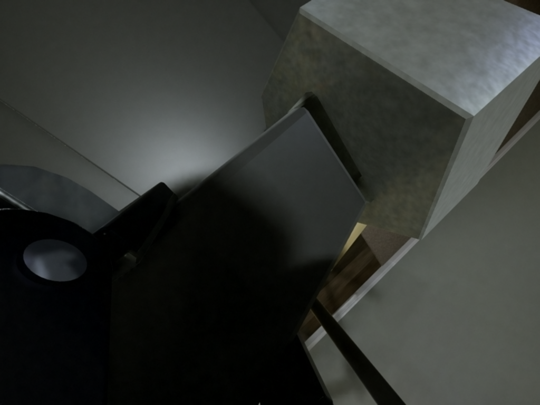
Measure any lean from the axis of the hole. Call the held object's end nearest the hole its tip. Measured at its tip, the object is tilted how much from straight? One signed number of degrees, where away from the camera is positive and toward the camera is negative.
+18.1°

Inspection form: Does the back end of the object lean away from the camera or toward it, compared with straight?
The back end leans 18.1° toward the camera.

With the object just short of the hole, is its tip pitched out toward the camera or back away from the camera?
Back away from the camera

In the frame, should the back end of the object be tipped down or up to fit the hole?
up

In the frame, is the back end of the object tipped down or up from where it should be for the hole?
down

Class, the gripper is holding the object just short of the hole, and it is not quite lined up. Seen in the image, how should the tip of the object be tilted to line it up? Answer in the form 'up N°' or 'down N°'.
down 8.1°

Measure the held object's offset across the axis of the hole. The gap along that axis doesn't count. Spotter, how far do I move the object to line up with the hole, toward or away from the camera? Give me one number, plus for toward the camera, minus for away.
+2.3 mm

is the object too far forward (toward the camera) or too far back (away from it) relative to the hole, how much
too far back, 2.3 mm

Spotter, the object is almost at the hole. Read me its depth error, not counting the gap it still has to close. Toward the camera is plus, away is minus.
-2.3 mm
